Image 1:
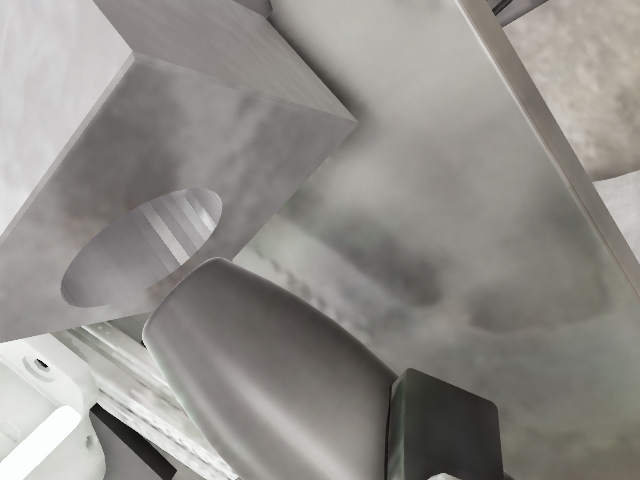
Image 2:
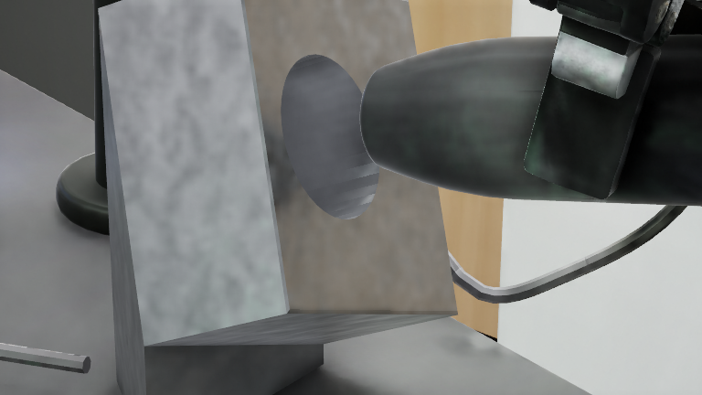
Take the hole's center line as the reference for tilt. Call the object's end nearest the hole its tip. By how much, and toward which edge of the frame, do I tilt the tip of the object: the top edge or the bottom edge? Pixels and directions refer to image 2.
14° toward the bottom edge
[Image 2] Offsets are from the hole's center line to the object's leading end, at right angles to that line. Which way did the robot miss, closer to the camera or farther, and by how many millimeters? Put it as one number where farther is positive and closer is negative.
+2 mm
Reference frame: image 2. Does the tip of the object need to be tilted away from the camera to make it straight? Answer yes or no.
yes
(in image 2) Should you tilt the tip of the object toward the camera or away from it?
away
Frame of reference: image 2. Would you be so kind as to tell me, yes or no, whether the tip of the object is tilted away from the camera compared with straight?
No
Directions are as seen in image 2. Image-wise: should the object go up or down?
Down
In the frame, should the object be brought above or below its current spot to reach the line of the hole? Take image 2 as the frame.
Below
